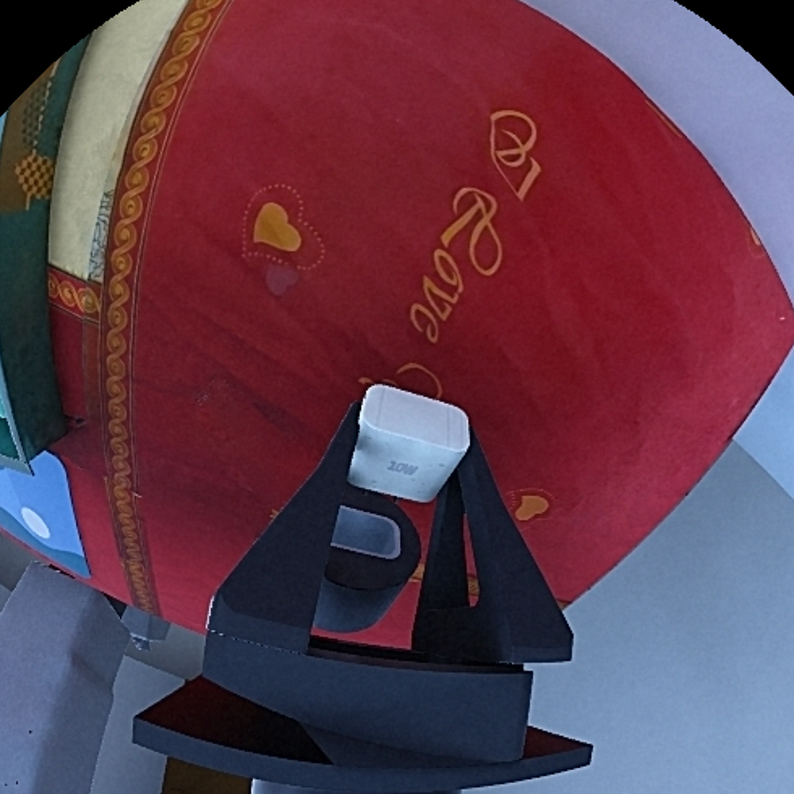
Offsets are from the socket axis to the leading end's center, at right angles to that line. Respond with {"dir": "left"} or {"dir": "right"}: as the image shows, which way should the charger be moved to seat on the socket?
{"dir": "left"}
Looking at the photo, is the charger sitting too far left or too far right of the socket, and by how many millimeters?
Too far right, 3.4 mm
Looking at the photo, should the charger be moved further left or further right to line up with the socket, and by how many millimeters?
Further left, 3.4 mm
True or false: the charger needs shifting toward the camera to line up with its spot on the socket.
True
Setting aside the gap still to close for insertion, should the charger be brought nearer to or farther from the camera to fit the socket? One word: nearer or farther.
nearer
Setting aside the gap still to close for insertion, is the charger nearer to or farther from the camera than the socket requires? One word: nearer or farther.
farther
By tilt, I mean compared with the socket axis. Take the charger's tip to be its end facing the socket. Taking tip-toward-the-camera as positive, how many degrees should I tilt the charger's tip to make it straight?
17 degrees
